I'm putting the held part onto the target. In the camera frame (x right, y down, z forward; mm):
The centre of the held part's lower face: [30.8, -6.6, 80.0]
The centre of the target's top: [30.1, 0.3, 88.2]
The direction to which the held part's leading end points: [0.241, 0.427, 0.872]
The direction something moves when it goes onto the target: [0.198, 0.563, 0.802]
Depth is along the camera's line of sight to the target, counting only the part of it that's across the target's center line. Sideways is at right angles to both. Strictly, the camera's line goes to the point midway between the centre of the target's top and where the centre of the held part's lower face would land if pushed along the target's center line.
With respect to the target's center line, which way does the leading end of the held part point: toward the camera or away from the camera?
Away
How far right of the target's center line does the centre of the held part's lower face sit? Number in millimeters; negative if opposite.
+2.4
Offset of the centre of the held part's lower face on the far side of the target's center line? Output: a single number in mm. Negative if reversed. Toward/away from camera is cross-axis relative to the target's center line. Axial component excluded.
+1.8
